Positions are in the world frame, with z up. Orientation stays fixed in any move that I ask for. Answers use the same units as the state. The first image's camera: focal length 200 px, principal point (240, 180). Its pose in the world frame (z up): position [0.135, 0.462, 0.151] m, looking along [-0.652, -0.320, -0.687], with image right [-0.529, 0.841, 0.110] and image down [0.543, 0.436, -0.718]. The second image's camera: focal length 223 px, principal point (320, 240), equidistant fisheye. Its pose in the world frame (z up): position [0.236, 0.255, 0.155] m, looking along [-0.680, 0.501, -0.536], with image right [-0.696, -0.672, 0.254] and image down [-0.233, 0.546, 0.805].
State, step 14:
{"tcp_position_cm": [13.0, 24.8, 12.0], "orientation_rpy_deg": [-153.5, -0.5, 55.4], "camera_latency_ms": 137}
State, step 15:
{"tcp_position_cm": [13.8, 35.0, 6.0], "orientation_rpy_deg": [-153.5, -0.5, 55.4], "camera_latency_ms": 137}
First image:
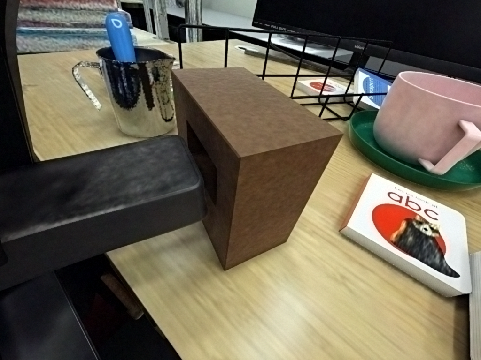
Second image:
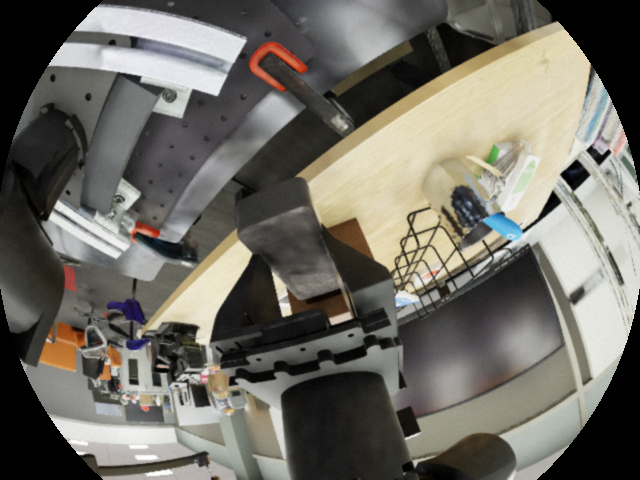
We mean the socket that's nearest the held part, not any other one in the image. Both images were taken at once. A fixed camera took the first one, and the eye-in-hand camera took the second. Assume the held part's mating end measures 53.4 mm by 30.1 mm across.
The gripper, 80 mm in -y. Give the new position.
[13.8, 27.0, 6.0]
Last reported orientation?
[-153.5, -0.5, 55.4]
